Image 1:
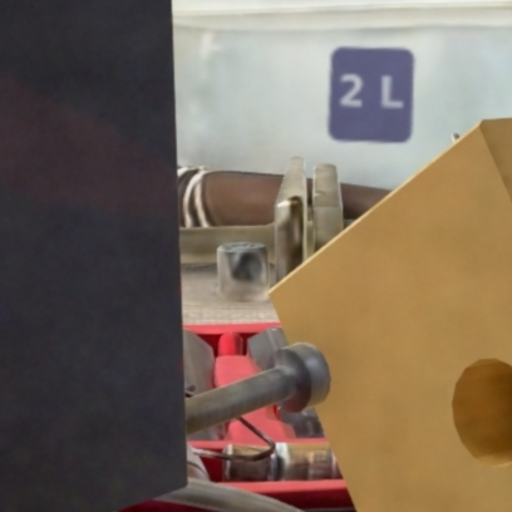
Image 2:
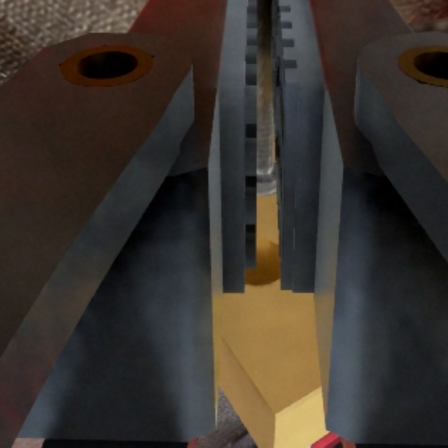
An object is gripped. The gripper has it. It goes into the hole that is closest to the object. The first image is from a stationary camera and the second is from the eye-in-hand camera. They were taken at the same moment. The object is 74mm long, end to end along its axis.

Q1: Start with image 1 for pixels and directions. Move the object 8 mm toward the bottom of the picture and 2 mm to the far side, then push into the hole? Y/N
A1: No. Tilt the object's back end 7.3 deg toward the top of the picture, pivoting on its leading end. Then make that move, and guide it straight in.
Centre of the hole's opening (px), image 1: (492, 411)
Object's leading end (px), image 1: (313, 371)
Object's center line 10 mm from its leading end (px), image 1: (242, 397)
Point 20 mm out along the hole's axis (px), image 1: (365, 439)
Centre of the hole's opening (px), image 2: (257, 261)
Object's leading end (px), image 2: (262, 188)
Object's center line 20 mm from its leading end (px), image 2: (263, 85)
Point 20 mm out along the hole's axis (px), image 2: (259, 187)
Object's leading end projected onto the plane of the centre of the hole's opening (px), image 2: (258, 295)
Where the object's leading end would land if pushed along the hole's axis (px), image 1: (492, 338)

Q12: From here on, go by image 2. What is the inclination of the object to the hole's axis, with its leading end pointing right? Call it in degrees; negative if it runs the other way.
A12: 1.3

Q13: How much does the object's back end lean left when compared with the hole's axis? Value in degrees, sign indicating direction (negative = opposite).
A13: 1.3

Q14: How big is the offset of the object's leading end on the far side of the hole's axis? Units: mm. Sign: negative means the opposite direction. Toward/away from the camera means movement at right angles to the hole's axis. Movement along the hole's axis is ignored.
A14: -8

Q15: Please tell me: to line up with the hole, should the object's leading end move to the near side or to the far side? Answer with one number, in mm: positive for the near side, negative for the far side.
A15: -8
